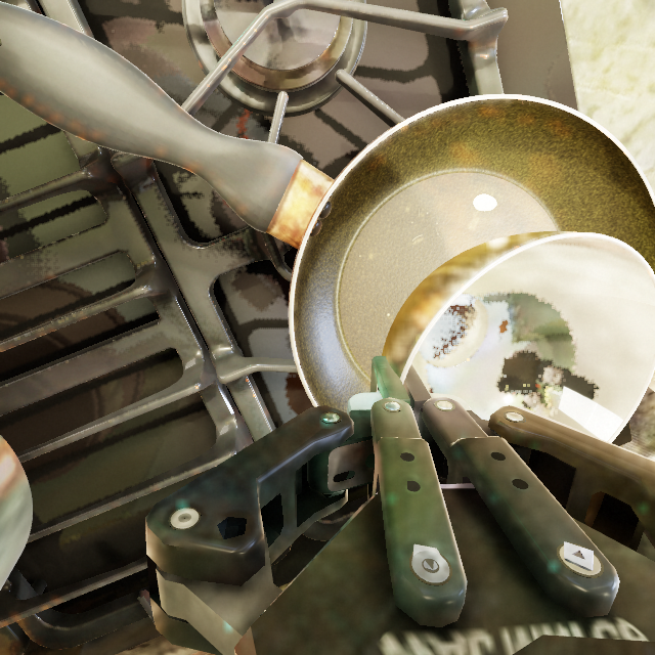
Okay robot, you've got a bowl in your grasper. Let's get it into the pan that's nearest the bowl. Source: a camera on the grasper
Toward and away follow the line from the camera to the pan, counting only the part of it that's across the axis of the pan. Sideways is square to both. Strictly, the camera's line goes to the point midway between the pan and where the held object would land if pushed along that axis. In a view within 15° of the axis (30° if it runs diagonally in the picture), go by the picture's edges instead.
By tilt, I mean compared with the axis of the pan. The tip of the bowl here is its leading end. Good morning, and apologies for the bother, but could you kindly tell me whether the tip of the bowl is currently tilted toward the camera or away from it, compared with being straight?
Toward
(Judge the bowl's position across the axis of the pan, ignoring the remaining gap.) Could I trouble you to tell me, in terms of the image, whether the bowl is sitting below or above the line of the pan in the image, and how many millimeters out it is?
Below, 17 mm
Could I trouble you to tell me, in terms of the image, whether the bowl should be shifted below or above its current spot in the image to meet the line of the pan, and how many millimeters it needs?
Above, 17 mm
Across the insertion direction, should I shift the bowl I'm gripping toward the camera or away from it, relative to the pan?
I should shift it away from the camera.
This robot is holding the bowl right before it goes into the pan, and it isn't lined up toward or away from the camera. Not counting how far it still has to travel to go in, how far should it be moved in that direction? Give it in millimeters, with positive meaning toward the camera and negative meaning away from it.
-12 mm
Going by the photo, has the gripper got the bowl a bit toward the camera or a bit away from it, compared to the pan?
A bit toward the camera, 12 mm.
